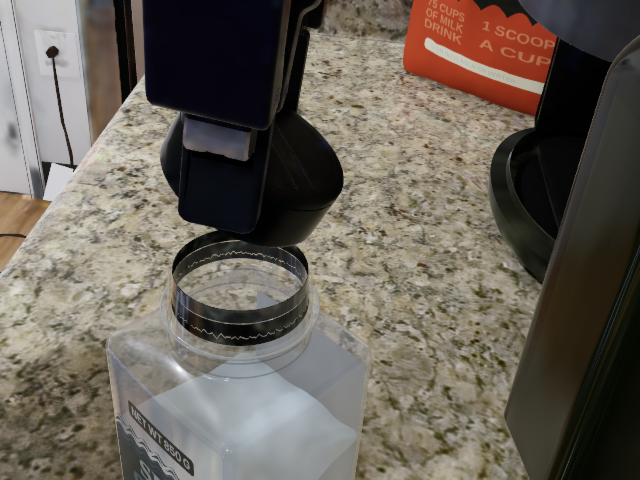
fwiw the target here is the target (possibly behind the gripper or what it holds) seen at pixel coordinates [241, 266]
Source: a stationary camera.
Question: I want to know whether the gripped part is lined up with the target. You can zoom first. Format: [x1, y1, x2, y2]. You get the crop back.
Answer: [130, 80, 440, 390]
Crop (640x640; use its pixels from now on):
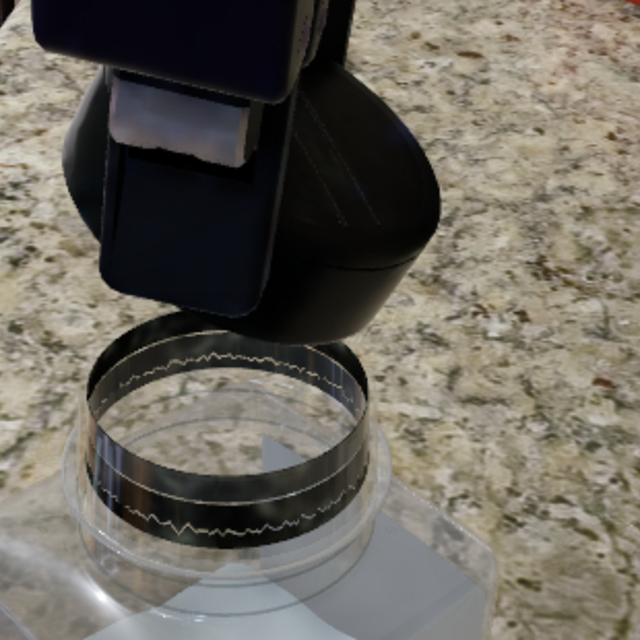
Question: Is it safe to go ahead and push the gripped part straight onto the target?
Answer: No. Tilt the gripped part's tail end 26 degrees to the left and 6 degrees away from the viewer, pivoting on its bottom. Shift the gripped part 2 mm toward the viewer. Then push it straight on.
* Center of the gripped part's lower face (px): (228, 217)
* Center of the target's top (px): (229, 384)
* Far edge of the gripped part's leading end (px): (235, 121)
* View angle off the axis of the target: 53 degrees
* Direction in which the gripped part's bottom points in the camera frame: [-0.50, 0.68, 0.54]
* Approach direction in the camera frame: [-0.07, 0.82, 0.57]
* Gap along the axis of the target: 31 mm
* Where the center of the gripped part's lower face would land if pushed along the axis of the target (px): (226, 376)
